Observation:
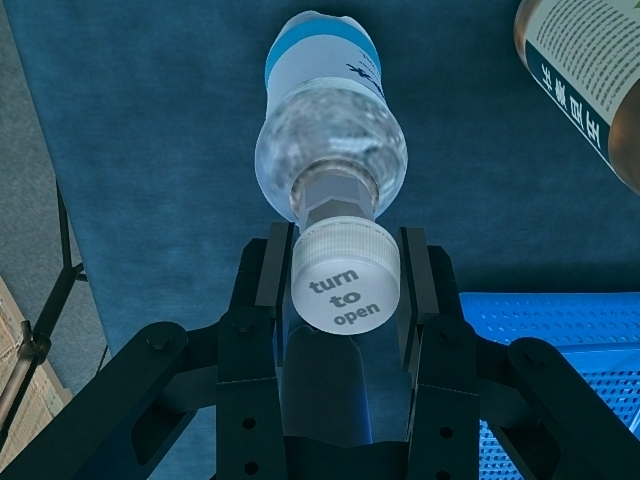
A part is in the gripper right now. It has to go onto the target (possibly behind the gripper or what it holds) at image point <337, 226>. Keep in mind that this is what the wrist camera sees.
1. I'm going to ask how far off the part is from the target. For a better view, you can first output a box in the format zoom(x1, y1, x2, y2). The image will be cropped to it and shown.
zoom(220, 80, 470, 330)
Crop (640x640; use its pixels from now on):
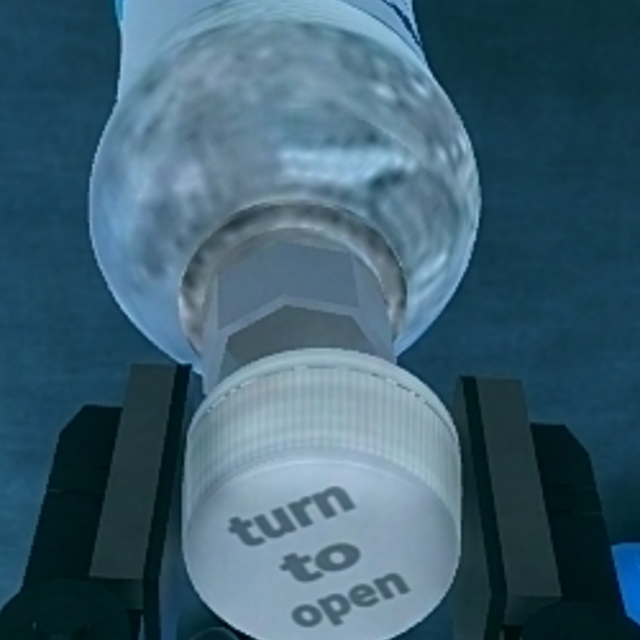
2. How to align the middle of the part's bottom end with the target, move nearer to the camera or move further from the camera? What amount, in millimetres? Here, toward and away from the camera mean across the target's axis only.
Further, 8 mm
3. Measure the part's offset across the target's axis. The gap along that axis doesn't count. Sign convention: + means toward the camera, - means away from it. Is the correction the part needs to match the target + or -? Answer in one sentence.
The correction is -.
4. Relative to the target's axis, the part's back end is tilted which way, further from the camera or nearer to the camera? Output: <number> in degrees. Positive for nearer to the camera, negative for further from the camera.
0
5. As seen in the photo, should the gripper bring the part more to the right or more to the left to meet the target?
It should bring it more to the left.
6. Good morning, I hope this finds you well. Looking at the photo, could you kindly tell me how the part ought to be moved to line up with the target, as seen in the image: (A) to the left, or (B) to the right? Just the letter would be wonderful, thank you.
A
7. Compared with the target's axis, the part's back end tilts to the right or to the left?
Left
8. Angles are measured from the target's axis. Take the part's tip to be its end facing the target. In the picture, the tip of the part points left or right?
right
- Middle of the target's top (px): [300, 375]
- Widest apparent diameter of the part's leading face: 274 px
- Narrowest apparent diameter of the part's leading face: 213 px
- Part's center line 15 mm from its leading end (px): [320, 548]
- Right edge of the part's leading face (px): [460, 451]
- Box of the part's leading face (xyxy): [185, 346, 459, 560]
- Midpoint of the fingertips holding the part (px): [320, 466]
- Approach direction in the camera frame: [-0.03, -0.59, 0.80]
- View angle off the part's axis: 39°
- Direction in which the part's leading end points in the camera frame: [0.04, -0.60, 0.80]
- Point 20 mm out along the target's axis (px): [309, 470]
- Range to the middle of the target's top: 19.9 cm
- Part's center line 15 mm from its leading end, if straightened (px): [331, 547]
